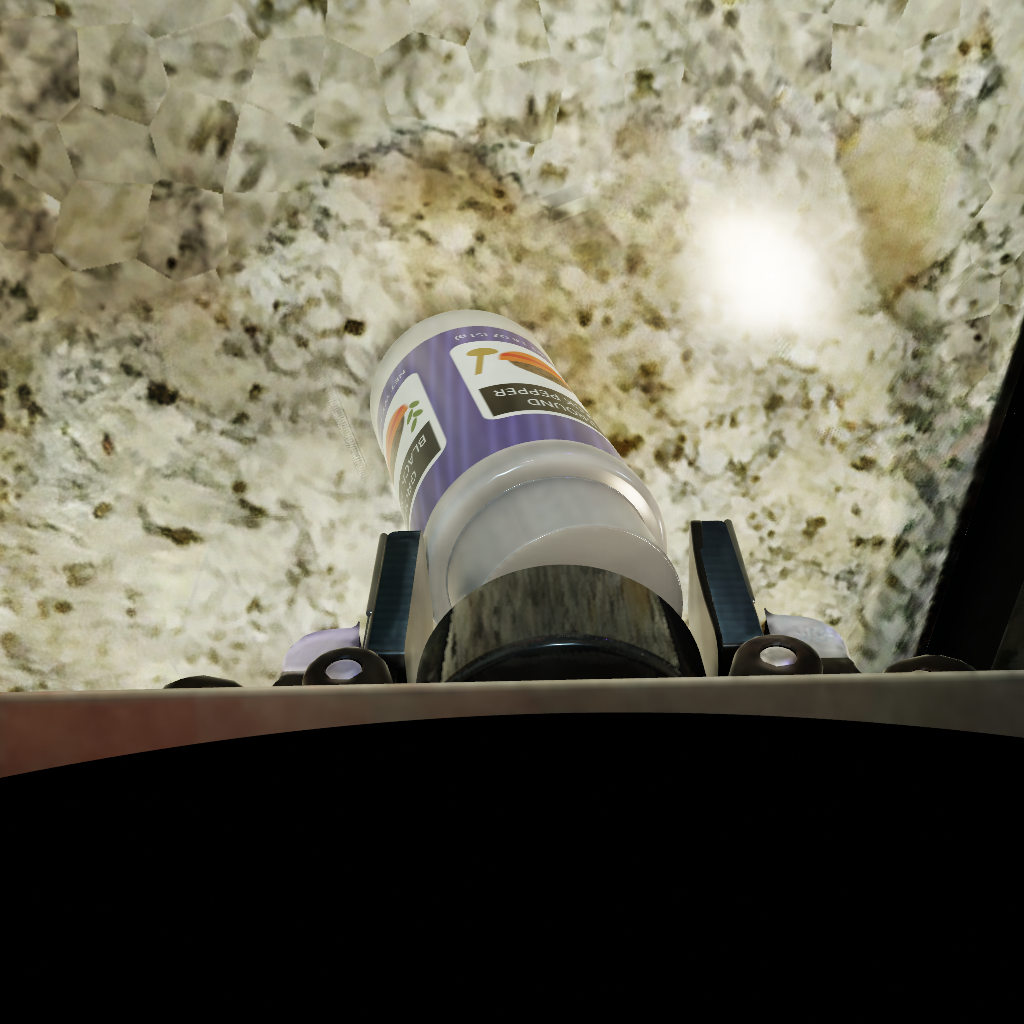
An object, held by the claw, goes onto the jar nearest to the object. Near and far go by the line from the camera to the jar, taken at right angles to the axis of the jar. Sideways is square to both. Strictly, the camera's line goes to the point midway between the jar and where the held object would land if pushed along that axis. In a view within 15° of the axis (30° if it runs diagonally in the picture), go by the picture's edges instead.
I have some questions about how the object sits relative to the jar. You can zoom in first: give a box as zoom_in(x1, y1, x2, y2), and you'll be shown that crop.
zoom_in(270, 340, 810, 880)
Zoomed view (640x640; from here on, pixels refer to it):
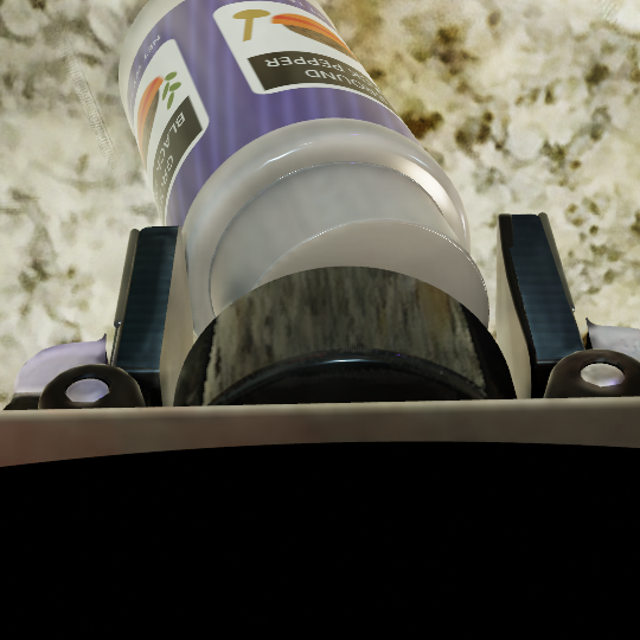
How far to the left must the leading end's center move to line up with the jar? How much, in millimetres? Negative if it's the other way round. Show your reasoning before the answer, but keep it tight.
Leading end at (344, 417), jar at (363, 337)
Gap along the axis ≈ 19.4 mm
Pushed straight on, it lands at (308, 337)
Its miss has a component of 49.8 px to the left
Scale that way ≈ 6.93 px/mm
Offset = 49.8 / 6.93 = 7.2 mm
Answer: -7.2
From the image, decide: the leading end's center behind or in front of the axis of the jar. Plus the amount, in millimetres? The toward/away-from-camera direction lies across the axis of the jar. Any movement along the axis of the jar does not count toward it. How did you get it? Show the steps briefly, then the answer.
Leading end at (344, 417), jar at (363, 337)
Gap along the axis ≈ 19.4 mm
Pushed straight on, it lands at (308, 337)
Its miss has a component of 23.5 px toward the viewer
Scale that way ≈ 5.61 px/mm
Offset = 23.5 / 5.61 = 4.2 mm
Answer: in front, 4.2 mm
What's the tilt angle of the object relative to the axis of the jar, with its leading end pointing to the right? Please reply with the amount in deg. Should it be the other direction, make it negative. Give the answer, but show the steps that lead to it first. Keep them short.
Leading end at (344, 417)
10 mm back along its center line: (347, 462)
If it were straight, that would be at (364, 465)
The difference has a component of 14.7 px to the left
At about 8.04 px/mm, that's 14.7 / 8.04 = 1.8 mm
Its back end leans asin(1.8 / 10) = 10° that way, so its leading end points to the right
Answer: 10
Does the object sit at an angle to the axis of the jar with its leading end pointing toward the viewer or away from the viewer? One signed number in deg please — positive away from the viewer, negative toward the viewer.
8
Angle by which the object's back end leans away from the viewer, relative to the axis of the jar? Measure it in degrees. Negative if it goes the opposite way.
-8
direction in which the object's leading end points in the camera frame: [0.00, -0.41, 0.91]
